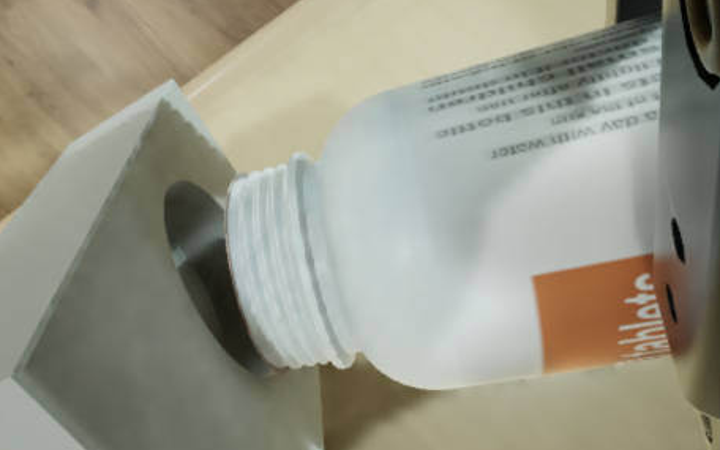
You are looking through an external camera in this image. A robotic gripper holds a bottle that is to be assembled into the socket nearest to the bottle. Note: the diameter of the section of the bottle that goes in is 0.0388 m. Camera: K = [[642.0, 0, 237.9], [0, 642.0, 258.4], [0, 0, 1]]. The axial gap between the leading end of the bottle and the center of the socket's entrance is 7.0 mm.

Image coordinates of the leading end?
(261, 272)

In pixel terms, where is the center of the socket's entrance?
(228, 275)

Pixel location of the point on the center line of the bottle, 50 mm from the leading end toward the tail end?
(556, 209)

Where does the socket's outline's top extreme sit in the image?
(180, 180)

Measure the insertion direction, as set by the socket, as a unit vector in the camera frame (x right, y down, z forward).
[-0.84, 0.43, 0.32]

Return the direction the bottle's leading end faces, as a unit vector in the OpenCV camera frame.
[-0.93, 0.21, 0.30]

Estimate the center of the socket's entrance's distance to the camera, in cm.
12.2 cm

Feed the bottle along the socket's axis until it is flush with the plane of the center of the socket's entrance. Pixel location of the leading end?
(229, 288)

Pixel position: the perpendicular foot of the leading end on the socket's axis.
(259, 259)

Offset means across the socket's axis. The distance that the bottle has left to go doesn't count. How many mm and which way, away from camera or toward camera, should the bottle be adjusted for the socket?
2.5 mm away from the camera.

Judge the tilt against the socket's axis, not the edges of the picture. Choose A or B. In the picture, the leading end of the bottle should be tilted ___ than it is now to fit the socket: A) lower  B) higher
A

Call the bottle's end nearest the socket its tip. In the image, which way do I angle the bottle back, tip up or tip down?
Tip down
